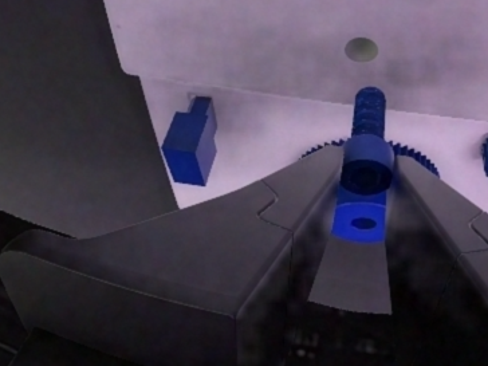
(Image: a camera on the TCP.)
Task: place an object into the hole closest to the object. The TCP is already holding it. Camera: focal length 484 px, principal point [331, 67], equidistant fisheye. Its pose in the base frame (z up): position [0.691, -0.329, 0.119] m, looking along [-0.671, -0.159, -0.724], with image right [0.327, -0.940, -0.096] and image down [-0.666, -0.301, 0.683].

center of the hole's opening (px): [361, 50]
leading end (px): [370, 98]
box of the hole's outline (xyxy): [345, 38, 378, 62]
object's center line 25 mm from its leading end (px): [367, 167]
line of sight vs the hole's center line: 41.3°

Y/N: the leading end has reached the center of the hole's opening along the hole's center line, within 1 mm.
no
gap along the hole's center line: 9.5 mm
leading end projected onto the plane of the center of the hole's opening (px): [371, 74]

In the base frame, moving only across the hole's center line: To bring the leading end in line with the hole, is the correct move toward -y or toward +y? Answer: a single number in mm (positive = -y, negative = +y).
-5.9

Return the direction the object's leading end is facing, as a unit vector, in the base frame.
[-0.12, -0.04, -0.99]

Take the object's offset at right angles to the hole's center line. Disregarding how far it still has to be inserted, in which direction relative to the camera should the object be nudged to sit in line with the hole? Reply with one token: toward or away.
toward

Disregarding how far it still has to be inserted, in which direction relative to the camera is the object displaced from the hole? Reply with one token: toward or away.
away

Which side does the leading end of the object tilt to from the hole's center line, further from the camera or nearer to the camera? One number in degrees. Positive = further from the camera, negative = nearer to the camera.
+7.5

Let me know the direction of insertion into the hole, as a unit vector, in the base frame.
[0.00, 0.00, -1.00]
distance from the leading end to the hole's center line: 9.1 mm
